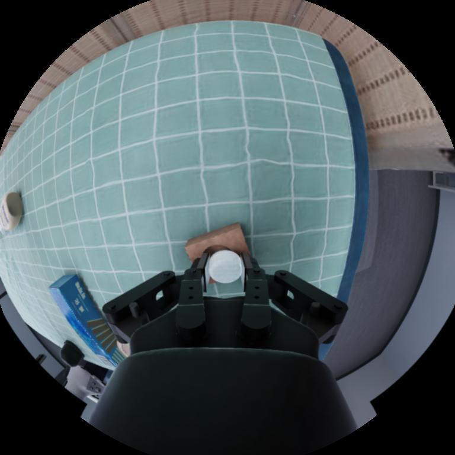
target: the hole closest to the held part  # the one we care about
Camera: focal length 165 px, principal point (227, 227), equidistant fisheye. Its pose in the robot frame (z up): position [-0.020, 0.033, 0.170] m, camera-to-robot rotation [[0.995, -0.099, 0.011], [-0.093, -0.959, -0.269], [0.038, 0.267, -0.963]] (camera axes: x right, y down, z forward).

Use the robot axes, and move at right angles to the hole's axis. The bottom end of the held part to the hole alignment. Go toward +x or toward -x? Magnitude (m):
-x, 0.0071 m

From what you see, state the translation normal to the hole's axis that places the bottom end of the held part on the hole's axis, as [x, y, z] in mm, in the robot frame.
[-7.1, 0.7, 0.0]

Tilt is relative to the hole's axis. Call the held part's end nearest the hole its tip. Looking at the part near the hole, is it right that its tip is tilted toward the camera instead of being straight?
Yes

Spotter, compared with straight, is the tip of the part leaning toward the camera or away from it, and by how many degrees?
Toward the camera, 13°

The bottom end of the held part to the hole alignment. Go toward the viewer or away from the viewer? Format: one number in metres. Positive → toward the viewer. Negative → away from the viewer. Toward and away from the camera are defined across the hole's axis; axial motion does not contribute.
0.0000

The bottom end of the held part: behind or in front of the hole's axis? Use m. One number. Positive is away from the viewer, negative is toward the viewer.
0.0000

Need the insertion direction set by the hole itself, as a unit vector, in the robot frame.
[0.00, 0.00, -1.00]

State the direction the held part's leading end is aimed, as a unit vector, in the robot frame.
[0.04, 0.22, -0.97]

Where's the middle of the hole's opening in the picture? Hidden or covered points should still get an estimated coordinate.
(217, 259)

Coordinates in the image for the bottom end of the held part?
(225, 262)

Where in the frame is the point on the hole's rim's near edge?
(217, 244)

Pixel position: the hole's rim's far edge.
(218, 273)

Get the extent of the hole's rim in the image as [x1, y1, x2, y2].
[201, 244, 234, 273]

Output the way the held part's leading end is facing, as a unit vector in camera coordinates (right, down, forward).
[-0.02, -0.48, 0.88]

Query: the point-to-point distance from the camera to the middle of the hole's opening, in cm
16.5 cm

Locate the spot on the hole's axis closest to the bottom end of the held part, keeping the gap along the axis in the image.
(217, 262)

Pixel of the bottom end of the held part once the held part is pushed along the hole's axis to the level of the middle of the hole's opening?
(225, 259)

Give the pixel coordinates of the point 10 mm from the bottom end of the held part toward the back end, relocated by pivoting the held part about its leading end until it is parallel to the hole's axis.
(225, 267)

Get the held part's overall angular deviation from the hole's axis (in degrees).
13°
